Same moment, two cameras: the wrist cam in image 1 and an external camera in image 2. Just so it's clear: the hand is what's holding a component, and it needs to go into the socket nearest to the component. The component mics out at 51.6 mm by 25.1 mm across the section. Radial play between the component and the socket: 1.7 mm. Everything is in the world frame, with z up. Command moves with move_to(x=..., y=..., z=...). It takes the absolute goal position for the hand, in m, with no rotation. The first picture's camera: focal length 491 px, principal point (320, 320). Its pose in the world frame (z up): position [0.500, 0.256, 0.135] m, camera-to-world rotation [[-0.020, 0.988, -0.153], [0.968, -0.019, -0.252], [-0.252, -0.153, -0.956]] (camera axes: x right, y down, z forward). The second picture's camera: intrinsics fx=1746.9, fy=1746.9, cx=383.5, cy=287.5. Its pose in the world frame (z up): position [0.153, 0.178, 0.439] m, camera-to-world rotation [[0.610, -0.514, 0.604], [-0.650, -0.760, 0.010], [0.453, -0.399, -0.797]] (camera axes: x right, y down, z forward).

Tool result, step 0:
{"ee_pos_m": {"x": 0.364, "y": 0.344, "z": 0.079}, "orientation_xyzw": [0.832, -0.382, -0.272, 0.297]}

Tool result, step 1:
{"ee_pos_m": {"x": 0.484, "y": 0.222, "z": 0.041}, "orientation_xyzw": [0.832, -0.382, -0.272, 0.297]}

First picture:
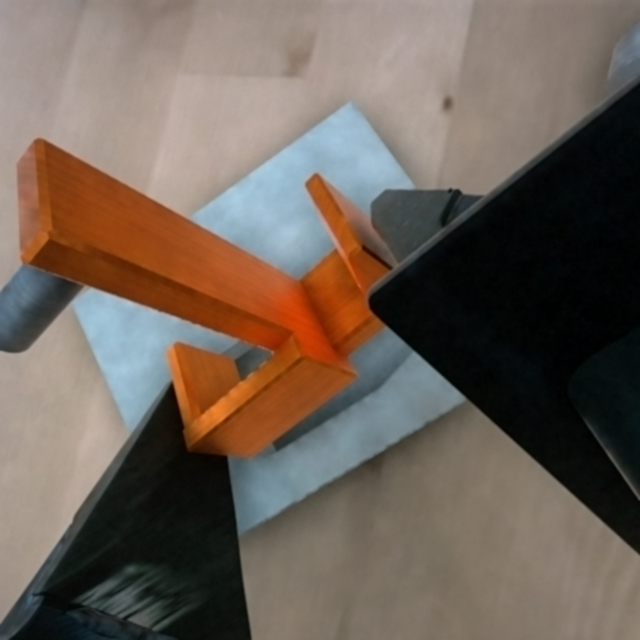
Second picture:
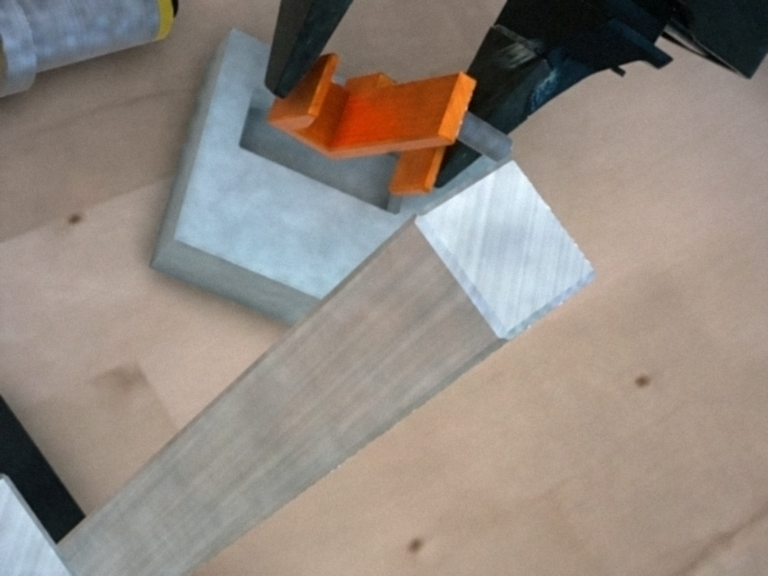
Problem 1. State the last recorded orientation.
[0.832, -0.382, -0.272, 0.297]
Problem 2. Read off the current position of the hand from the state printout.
{"x": 0.484, "y": 0.222, "z": 0.041}
